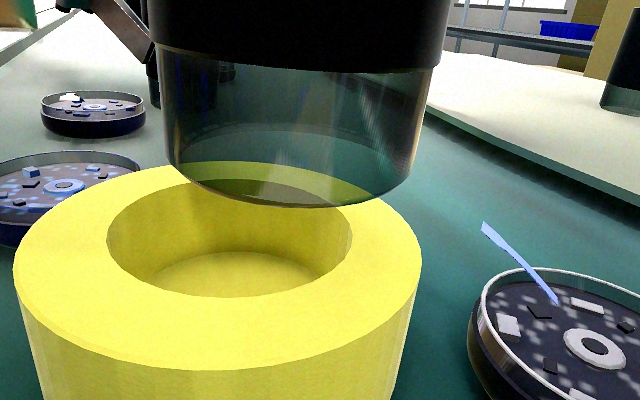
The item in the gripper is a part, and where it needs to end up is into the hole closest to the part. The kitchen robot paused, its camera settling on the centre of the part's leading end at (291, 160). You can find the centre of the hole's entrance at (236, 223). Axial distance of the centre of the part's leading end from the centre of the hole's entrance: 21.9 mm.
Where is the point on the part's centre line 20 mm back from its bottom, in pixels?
(296, 78)
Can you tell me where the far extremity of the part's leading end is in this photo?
(287, 130)
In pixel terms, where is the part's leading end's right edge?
(400, 165)
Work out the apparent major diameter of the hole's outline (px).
245
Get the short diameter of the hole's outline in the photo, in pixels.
118
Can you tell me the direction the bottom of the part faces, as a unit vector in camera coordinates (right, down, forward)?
[-0.09, 0.91, 0.41]
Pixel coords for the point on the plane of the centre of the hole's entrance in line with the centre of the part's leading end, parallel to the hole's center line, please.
(286, 237)
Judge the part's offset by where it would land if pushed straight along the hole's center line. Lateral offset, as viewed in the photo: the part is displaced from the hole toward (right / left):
Right
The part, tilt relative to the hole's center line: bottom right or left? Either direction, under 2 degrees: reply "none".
none
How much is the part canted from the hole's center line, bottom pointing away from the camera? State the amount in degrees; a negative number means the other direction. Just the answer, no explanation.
-0.4
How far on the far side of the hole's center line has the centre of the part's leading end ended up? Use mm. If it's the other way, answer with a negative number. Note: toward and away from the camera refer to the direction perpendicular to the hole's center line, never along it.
-6.7
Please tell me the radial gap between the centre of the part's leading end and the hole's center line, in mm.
15.4
